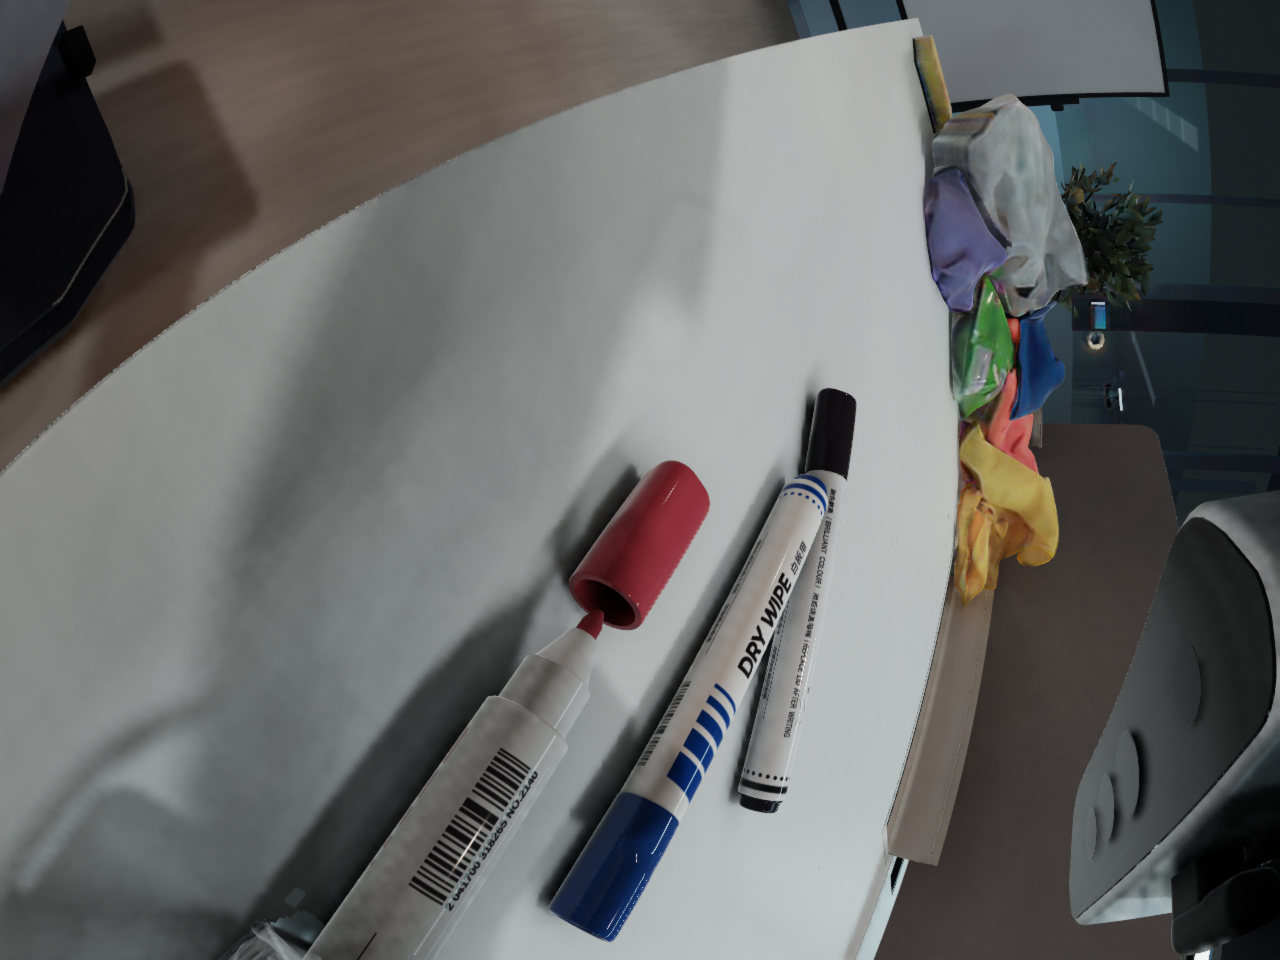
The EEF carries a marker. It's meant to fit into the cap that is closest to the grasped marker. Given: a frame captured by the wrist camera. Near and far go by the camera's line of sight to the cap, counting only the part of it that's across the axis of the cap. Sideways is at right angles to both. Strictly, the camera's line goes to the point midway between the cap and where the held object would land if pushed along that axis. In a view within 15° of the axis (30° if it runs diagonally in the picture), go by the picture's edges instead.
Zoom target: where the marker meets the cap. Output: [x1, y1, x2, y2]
[450, 540, 660, 750]
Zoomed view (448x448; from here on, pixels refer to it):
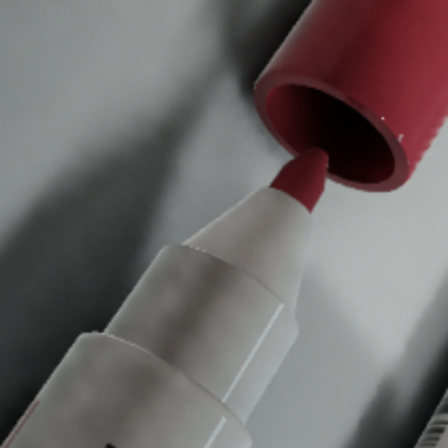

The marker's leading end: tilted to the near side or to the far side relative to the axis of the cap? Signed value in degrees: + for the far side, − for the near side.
-1

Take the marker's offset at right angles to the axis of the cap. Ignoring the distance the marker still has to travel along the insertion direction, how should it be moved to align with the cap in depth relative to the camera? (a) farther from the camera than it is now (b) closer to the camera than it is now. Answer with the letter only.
a

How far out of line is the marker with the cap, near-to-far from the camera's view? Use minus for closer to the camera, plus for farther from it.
-3 mm

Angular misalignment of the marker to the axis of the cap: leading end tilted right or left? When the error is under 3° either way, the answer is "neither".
neither
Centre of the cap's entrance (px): (329, 135)
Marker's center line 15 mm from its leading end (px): (224, 299)
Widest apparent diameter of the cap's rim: 148 px
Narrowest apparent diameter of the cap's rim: 69 px
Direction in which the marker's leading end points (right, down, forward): [0.45, -0.64, 0.62]
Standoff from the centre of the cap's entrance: 3 mm
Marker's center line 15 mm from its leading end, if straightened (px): (223, 297)
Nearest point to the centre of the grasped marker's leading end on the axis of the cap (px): (312, 160)
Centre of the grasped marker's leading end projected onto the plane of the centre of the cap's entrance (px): (339, 124)
